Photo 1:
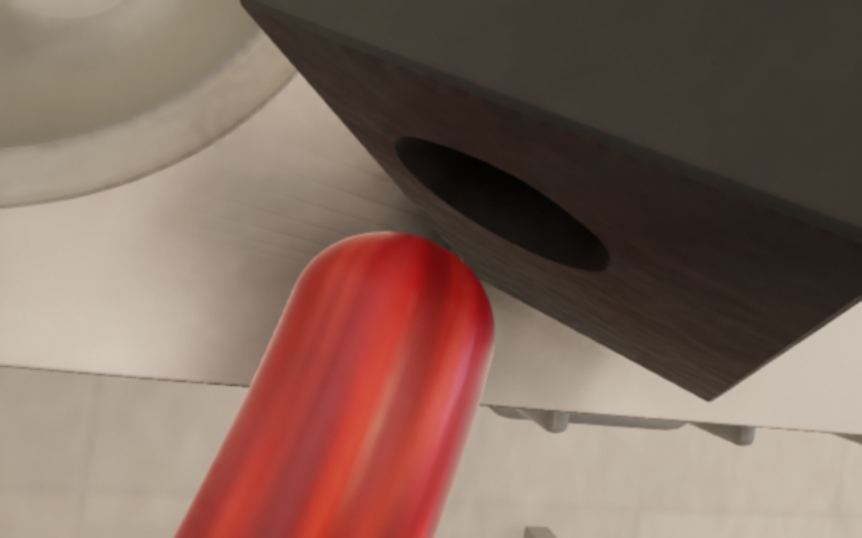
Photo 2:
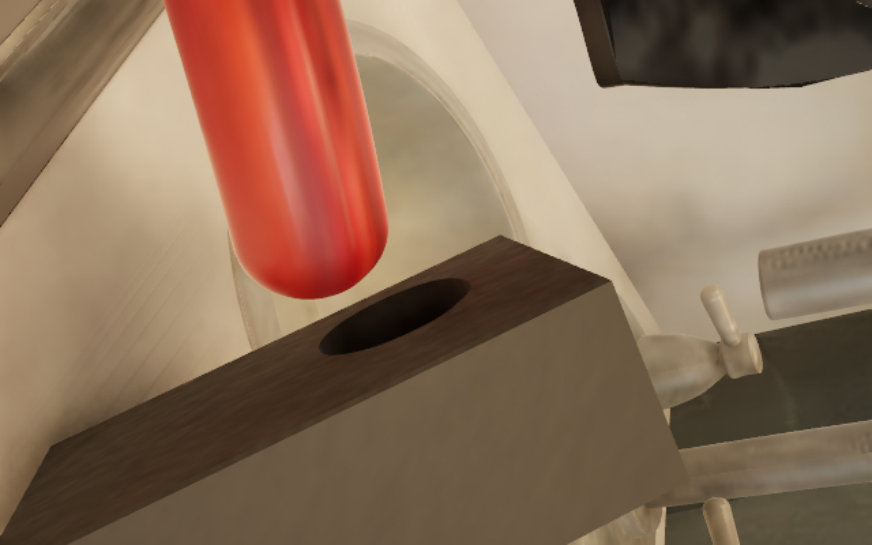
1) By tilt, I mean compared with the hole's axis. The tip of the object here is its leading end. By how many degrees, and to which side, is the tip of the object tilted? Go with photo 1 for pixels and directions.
3° to the left

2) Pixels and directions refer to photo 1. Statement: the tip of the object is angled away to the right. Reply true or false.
false

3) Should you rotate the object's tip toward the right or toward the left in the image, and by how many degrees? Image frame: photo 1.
Toward the right, 3°

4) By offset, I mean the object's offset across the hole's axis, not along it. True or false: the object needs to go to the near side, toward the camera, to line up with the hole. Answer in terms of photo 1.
True

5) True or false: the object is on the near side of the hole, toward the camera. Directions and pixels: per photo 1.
False

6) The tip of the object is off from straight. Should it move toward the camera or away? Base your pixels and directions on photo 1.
toward

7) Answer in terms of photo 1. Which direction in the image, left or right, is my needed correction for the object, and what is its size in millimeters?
Right, 3.6 mm

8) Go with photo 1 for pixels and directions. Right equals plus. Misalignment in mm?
-3.6 mm

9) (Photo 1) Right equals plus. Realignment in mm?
3.6 mm
